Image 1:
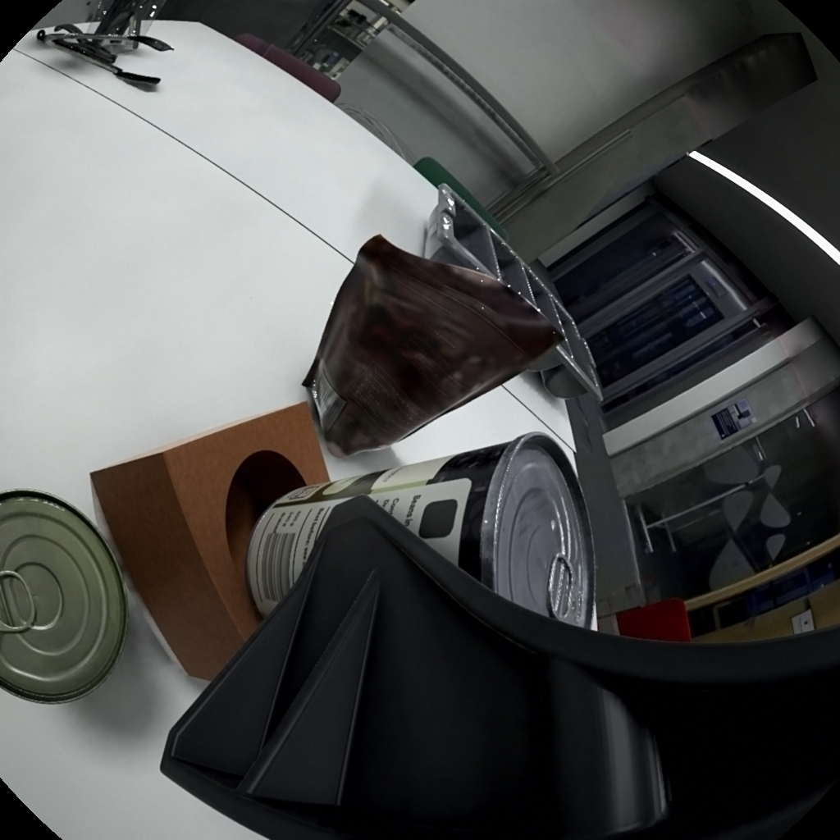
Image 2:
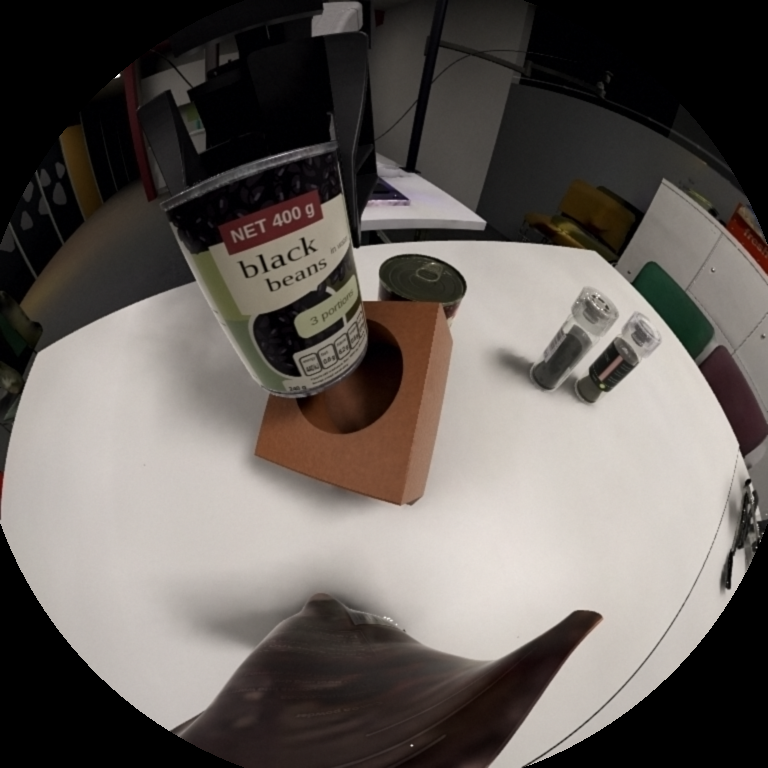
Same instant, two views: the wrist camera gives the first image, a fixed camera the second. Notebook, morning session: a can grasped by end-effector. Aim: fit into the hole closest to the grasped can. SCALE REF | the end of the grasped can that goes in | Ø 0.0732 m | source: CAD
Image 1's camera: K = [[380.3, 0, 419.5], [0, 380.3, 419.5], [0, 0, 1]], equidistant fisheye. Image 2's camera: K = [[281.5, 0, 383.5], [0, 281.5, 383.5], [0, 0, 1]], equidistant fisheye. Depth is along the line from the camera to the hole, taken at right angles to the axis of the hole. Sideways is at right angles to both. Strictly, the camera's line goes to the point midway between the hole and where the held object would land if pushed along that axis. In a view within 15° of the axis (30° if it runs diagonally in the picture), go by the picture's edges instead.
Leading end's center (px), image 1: x=318, y=568
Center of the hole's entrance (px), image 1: x=280, y=529
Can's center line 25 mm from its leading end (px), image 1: x=354, y=571
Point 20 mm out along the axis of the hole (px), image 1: x=316, y=525
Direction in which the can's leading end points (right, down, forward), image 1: [-0.77, 0.24, 0.59]
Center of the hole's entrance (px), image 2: x=343, y=372
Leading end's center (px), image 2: x=308, y=348
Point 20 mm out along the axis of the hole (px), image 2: x=326, y=361
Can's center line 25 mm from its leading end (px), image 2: x=295, y=315
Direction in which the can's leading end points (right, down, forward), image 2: [0.10, 0.62, 0.78]
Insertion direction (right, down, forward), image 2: [0.34, 0.28, 0.90]
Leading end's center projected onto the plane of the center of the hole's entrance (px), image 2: x=323, y=358
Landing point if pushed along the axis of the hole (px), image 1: x=286, y=570
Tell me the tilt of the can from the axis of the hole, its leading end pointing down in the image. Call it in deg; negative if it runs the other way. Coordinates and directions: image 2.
25
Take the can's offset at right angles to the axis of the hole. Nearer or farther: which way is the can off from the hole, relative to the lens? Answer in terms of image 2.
Farther
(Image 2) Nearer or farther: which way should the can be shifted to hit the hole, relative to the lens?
Nearer
